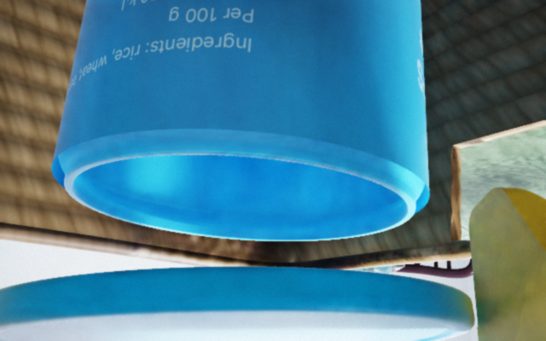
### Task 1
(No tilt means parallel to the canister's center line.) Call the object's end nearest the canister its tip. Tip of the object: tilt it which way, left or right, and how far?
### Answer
4.0° to the right
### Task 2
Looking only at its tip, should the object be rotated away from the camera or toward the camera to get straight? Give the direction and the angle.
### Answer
Toward the camera, 6.0°
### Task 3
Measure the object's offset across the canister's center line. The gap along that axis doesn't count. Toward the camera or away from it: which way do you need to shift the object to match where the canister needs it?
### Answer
Away
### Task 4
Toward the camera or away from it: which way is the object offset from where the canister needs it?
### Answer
Toward
